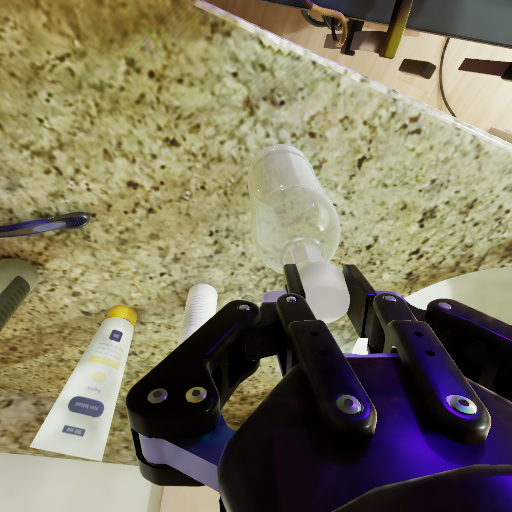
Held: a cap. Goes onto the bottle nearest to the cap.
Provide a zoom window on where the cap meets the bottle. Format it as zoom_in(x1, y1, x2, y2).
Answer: zoom_in(260, 220, 370, 330)
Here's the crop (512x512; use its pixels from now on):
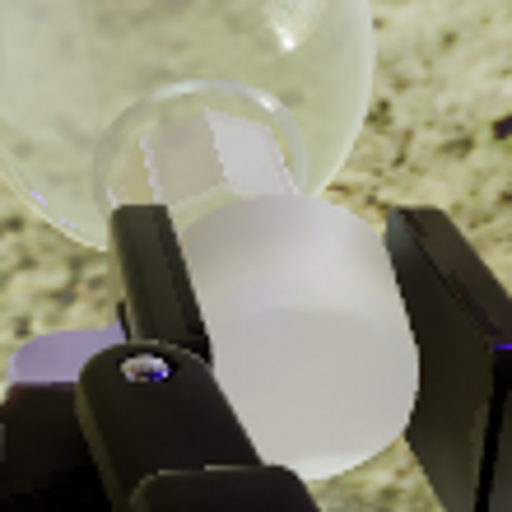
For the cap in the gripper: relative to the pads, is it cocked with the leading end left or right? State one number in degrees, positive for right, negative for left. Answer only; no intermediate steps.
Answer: 1
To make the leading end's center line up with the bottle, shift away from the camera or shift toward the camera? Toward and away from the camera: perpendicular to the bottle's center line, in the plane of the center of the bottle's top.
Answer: toward
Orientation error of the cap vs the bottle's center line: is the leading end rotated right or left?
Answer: right
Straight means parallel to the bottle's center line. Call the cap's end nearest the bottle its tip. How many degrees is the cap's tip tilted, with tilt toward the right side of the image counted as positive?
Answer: 4°
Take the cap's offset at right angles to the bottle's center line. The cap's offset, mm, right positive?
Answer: 4.2 mm
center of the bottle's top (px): (224, 259)
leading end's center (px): (270, 288)
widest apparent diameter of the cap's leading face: 241 px
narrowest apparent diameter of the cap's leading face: 179 px
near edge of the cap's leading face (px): (243, 197)
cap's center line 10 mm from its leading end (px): (283, 346)
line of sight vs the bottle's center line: 40°
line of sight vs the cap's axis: 41°
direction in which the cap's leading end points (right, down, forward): [0.02, -0.58, 0.81]
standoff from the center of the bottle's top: 4.3 mm
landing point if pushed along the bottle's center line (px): (263, 265)
